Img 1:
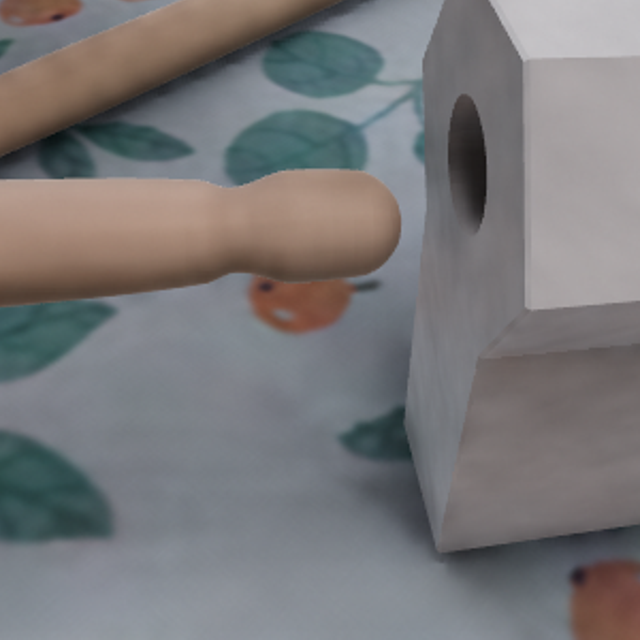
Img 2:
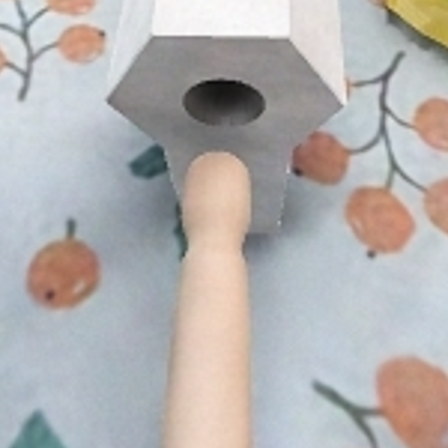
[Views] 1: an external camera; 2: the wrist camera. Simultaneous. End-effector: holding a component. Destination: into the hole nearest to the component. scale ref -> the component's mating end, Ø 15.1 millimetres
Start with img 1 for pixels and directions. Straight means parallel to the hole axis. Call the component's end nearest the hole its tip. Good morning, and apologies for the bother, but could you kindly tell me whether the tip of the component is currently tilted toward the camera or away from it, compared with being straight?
Away
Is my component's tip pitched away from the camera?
Yes.
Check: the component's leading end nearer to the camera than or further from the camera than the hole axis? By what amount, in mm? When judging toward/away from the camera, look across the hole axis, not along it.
further, 6.9 mm
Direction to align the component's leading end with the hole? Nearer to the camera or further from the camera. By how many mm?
nearer, 6.9 mm
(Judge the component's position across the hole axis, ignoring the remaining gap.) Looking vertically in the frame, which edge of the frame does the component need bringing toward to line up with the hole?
The top edge
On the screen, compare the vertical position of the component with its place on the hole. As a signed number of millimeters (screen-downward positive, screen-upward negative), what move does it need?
-6.9 mm
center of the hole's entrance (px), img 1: [466, 165]
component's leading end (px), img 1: [401, 220]
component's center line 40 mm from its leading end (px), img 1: [95, 238]
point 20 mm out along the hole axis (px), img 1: [315, 173]
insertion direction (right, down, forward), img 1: [0.97, -0.07, 0.25]
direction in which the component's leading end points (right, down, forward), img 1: [0.96, -0.06, 0.27]
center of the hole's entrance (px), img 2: [223, 104]
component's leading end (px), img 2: [218, 155]
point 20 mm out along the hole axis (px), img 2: [219, 182]
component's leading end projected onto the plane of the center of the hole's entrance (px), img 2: [220, 127]
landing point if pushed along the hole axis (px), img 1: [455, 217]
